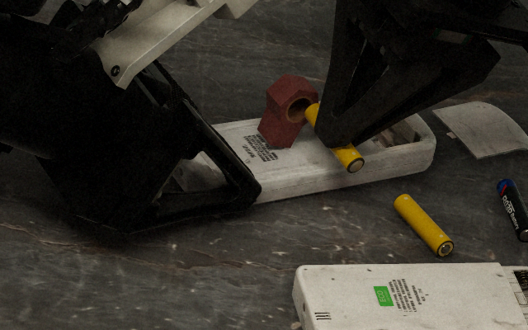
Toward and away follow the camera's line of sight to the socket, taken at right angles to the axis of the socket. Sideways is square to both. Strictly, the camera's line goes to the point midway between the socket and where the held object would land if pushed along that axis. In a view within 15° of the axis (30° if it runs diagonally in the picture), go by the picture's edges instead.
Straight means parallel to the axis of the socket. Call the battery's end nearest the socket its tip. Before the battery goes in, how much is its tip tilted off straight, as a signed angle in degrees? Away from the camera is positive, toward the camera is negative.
-11°
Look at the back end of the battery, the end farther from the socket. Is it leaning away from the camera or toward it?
Away
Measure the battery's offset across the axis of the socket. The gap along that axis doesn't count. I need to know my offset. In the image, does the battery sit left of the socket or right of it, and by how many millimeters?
Right of it, 5 mm
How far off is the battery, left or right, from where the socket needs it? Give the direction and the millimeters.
5 mm right
